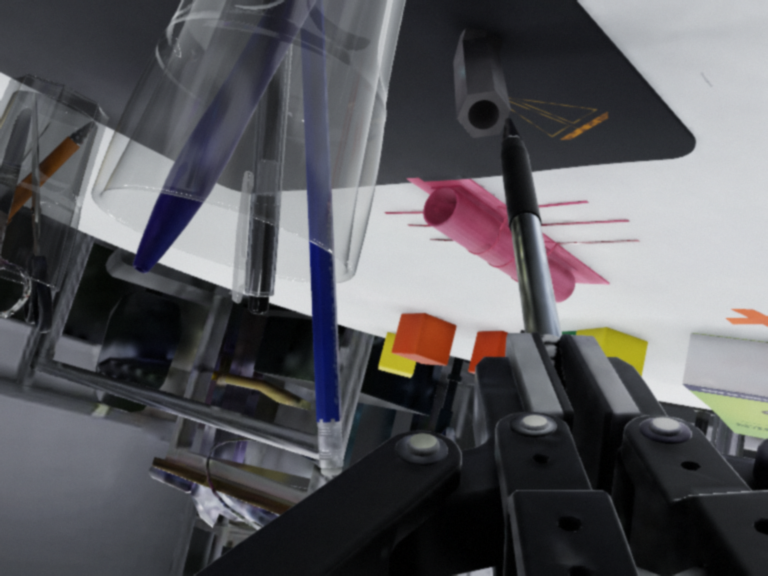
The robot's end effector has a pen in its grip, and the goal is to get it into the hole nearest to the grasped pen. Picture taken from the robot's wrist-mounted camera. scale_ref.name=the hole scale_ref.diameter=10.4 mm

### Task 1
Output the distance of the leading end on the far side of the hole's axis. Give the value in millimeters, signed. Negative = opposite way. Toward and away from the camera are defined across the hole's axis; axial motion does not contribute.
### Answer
3
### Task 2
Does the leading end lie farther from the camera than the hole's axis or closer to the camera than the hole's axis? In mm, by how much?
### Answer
3 mm farther
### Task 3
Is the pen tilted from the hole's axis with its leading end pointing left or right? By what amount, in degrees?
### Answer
0.6° right
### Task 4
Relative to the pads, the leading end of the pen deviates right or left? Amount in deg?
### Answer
2.4° right
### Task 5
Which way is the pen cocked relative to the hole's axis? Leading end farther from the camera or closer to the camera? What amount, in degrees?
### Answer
0.7° closer
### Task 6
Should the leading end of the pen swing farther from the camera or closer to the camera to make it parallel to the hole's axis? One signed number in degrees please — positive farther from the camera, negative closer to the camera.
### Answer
0.7
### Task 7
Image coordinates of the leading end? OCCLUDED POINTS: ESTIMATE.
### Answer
(508, 120)
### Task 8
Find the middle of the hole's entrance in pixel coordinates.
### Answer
(483, 114)
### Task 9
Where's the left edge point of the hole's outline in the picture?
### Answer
(468, 117)
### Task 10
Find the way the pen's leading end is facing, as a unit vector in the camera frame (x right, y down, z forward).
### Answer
[0.06, -0.58, 0.81]
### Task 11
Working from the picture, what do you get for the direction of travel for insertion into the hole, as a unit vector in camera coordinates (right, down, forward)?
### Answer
[0.05, -0.57, 0.82]
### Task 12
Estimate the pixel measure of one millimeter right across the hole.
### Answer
3.0
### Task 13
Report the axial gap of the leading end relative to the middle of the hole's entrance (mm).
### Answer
2
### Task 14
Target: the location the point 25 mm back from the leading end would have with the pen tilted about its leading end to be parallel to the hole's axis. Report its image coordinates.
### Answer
(514, 152)
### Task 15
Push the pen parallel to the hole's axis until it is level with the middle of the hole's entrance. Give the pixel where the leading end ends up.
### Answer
(507, 118)
